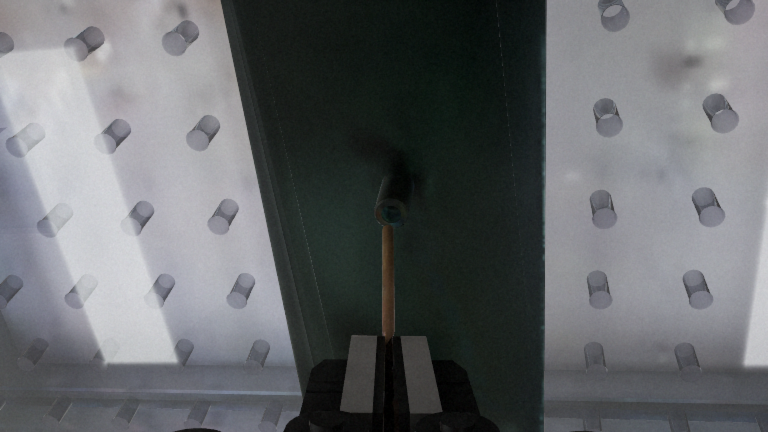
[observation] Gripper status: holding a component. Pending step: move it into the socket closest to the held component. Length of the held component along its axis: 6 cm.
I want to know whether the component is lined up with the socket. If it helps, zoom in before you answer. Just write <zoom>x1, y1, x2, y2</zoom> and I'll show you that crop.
<zoom>270, 190, 440, 360</zoom>
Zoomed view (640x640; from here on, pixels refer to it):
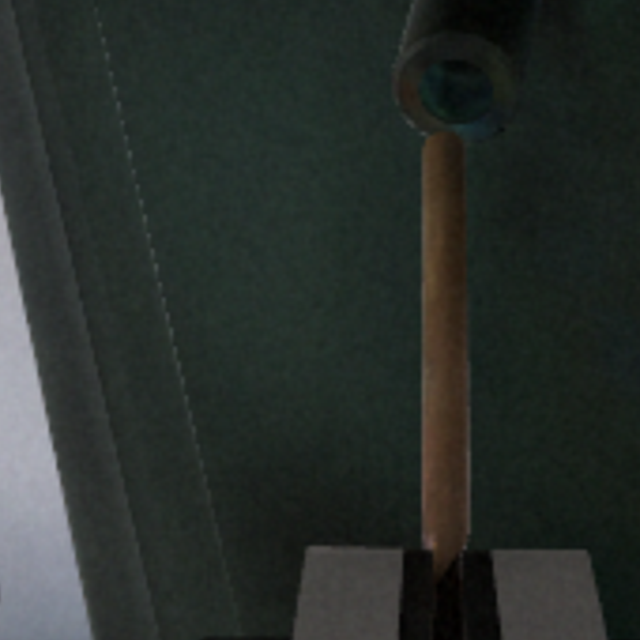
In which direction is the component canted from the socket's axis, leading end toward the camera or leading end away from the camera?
Toward
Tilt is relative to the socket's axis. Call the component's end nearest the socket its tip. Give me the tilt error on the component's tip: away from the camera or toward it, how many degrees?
Toward the camera, 14°
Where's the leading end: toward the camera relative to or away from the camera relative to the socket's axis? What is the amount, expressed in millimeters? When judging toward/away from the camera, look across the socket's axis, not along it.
Toward, 0.1 mm
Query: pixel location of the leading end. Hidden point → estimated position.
[444, 143]
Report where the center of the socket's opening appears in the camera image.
[455, 92]
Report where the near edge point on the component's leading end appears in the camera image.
[449, 129]
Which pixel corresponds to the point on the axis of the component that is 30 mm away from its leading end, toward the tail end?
[446, 572]
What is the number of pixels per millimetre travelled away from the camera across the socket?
14.1
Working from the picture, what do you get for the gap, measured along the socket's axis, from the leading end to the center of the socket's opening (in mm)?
6.1 mm
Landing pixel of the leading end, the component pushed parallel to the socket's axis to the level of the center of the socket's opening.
[457, 90]
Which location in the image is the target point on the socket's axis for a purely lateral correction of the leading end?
[443, 145]
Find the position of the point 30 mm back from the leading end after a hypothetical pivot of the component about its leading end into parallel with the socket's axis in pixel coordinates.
[369, 460]
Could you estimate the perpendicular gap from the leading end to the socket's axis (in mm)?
0.1 mm
